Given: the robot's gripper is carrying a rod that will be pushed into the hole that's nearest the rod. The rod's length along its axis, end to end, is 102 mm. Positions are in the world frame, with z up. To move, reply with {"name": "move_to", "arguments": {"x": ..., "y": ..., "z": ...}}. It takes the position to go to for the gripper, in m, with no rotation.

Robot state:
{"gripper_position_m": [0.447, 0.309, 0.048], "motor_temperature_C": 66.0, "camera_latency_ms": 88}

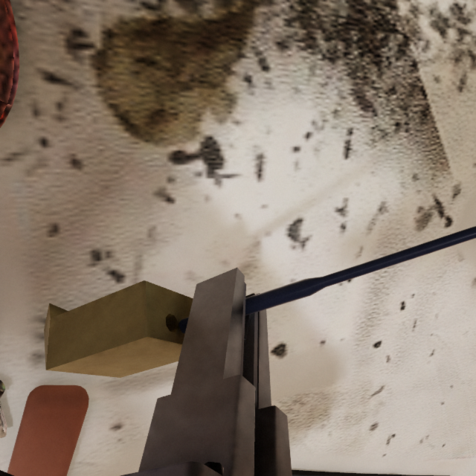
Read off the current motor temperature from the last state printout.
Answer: 66.0 C

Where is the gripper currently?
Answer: [0.447, 0.309, 0.048]
